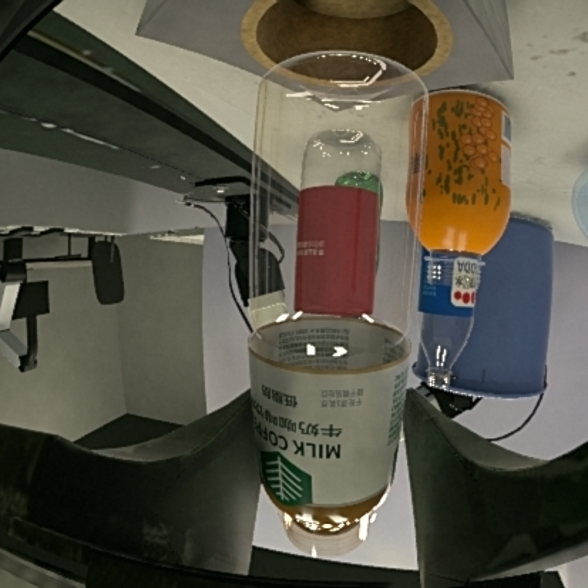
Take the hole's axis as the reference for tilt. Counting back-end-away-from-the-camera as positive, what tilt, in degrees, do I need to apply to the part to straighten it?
-9 degrees
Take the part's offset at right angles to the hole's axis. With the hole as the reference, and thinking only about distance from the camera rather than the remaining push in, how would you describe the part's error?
Further from the camera than the target
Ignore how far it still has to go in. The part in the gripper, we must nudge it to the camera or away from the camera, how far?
To the camera, 2 mm.
